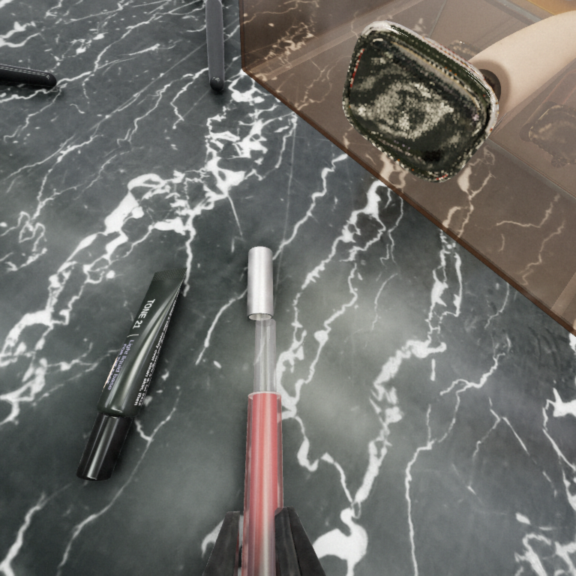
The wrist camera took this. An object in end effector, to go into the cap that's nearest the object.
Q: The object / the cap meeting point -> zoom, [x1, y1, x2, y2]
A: [200, 280, 310, 390]
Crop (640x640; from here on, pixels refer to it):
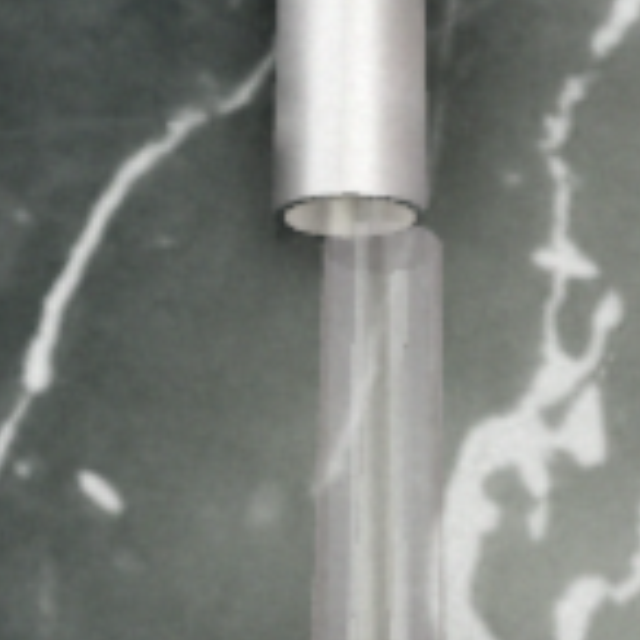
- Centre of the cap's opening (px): [350, 217]
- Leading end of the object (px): [382, 247]
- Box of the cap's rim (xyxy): [285, 197, 415, 236]
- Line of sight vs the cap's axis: 72.5 deg
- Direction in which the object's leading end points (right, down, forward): [-0.03, -0.84, 0.54]
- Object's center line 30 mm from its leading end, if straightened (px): [382, 596]
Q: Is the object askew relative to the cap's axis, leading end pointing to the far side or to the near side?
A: Far side
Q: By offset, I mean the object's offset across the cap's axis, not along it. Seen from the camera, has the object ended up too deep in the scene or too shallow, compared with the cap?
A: Too shallow
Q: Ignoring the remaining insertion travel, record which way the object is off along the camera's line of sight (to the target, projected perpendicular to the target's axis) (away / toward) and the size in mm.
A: Toward, 2 mm
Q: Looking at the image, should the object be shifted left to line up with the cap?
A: Yes
